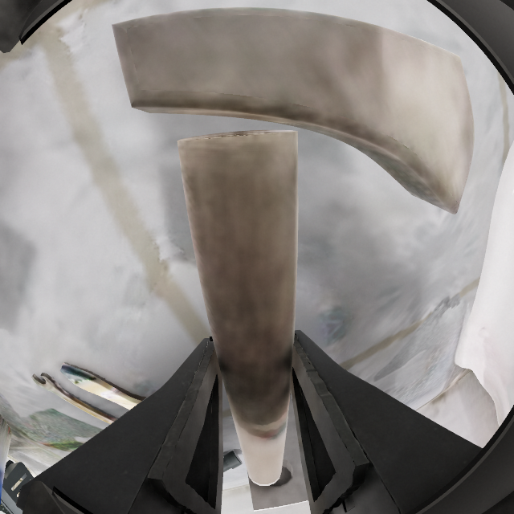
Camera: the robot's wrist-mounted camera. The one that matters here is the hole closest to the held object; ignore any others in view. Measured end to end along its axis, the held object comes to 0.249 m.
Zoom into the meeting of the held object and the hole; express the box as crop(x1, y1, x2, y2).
crop(210, 414, 310, 514)
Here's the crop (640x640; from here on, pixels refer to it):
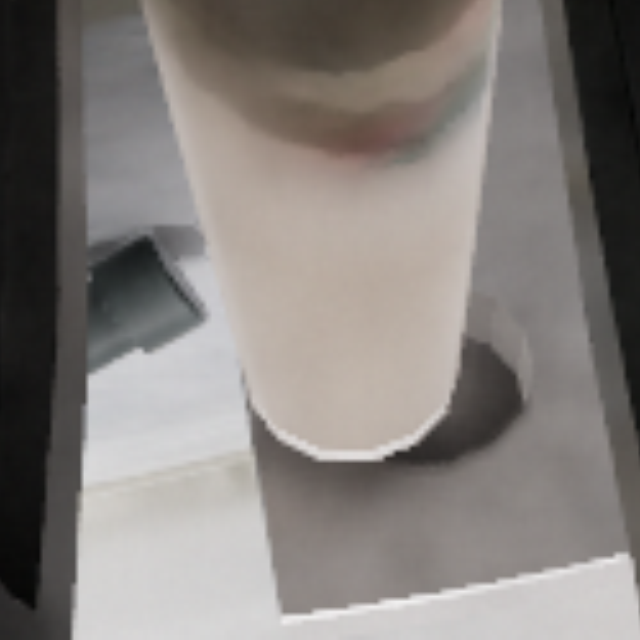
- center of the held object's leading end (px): (351, 370)
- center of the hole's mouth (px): (424, 371)
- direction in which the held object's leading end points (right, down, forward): [0.07, 0.87, 0.48]
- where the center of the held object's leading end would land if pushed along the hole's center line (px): (353, 382)
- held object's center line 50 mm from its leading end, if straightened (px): (331, 250)
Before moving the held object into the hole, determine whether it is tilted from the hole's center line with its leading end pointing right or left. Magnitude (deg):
right, 0.4°
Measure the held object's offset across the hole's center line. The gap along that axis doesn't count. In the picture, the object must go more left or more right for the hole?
More right
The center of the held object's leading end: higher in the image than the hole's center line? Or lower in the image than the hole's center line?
lower
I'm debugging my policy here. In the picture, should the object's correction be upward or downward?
Upward
